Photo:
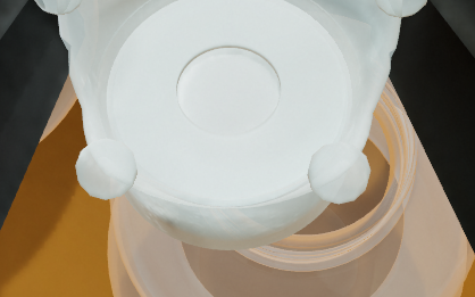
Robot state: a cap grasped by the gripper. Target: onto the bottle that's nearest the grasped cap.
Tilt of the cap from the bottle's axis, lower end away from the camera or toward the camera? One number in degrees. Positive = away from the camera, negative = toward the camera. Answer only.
-10
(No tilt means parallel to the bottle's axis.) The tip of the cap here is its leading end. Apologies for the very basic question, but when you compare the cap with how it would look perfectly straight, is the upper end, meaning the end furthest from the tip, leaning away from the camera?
Yes
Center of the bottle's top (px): [303, 136]
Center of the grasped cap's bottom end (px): [230, 136]
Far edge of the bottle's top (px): [306, 31]
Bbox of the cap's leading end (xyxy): [109, 33, 351, 250]
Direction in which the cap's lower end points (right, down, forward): [0.04, 0.36, 0.93]
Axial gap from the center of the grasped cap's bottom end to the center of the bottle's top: 4.9 mm
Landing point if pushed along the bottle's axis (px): [230, 145]
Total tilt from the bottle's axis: 10°
